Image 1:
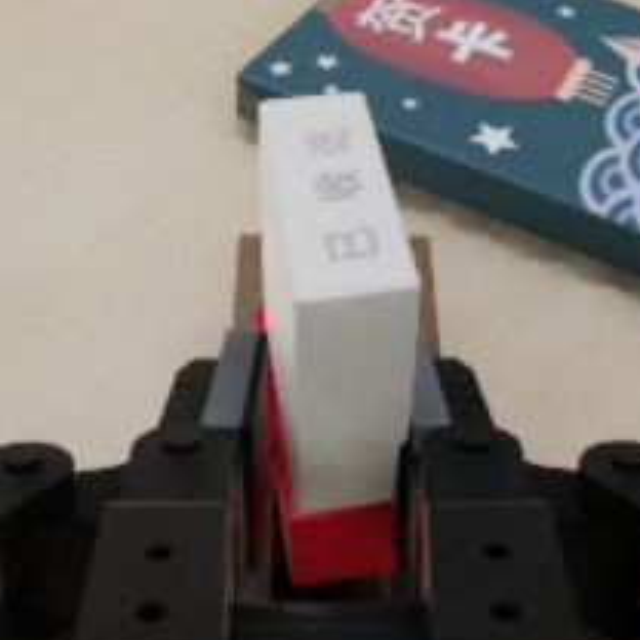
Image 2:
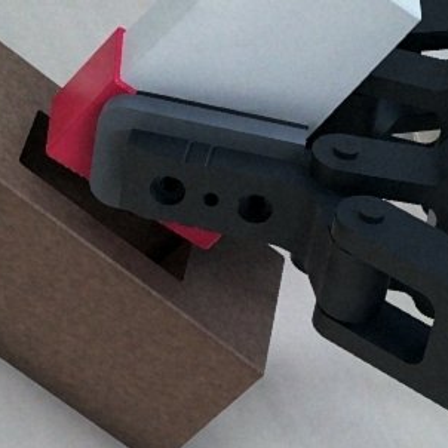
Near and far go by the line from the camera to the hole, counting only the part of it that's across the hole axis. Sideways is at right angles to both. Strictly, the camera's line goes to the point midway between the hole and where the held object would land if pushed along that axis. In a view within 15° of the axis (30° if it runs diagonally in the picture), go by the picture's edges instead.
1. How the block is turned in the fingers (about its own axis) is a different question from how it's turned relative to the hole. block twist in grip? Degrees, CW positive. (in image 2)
-9°

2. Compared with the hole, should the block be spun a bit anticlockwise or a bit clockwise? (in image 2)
clockwise

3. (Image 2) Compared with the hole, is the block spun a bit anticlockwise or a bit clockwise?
anticlockwise
